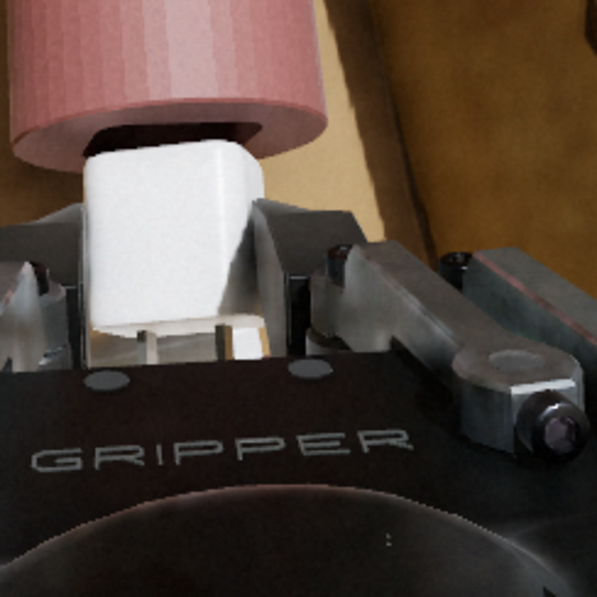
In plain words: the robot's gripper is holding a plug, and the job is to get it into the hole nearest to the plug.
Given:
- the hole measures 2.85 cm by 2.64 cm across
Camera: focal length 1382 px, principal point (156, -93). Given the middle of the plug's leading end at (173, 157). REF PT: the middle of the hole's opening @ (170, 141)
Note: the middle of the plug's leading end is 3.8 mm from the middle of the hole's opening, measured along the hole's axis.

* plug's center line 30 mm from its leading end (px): (185, 344)
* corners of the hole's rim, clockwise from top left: (100, 125), (271, 120), (231, 156), (77, 160)
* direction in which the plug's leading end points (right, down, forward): [-0.06, -0.93, 0.37]
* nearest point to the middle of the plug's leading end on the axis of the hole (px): (172, 163)
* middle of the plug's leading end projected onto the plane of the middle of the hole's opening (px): (171, 134)
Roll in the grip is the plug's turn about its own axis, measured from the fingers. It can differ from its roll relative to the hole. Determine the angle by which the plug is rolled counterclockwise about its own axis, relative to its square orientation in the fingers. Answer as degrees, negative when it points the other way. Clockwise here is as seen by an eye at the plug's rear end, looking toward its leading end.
16.5
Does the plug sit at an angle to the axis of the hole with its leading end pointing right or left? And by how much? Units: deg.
right, 0.8 degrees
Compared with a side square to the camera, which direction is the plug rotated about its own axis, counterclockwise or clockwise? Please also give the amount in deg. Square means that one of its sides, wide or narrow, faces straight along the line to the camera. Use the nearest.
counterclockwise, 14.1 degrees
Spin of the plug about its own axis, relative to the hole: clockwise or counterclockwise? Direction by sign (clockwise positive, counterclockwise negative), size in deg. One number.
-26.9
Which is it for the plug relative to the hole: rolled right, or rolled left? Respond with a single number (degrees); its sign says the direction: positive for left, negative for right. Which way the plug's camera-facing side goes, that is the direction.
26.9
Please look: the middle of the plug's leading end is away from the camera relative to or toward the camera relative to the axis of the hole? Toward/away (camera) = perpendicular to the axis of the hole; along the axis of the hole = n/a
toward
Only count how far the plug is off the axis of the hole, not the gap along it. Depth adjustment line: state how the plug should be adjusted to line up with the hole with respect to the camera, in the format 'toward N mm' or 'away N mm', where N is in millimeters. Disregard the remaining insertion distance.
away 5.1 mm
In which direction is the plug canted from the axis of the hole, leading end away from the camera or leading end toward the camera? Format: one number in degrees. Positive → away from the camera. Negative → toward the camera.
-0.6
